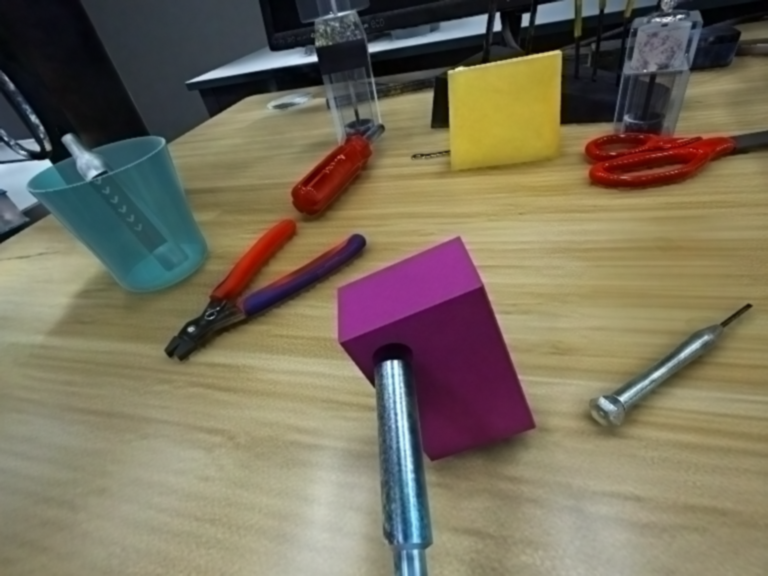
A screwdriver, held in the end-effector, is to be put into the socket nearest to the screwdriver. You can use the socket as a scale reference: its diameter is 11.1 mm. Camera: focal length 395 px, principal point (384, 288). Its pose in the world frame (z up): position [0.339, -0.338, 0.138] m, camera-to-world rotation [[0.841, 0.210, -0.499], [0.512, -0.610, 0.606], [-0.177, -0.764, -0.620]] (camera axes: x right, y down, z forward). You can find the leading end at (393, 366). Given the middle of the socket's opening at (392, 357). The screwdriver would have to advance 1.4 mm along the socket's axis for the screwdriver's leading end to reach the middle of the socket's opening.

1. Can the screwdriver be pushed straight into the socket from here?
No. Swing the screwdriver's rear end 4 degrees right and 15 degrees towards the camera, pivoting on its leading end. Shift the screwdriver 2.1 mm towards the camera. Then slide it straight in.
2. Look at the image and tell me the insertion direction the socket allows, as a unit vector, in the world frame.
[-0.60, 0.80, 0.00]
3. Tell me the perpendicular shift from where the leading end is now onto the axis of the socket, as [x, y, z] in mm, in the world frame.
[0.3, 0.2, 2.1]
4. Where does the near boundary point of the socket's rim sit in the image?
(390, 343)
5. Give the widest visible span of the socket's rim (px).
42
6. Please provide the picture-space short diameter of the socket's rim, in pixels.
28
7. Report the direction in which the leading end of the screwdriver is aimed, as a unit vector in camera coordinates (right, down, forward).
[-0.06, -0.80, 0.59]
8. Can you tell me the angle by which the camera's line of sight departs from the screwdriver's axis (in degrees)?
65
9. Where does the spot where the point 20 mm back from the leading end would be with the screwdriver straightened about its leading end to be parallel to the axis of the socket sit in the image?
(404, 434)
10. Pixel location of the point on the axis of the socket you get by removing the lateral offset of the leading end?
(393, 361)
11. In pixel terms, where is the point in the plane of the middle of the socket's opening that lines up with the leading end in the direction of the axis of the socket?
(393, 363)
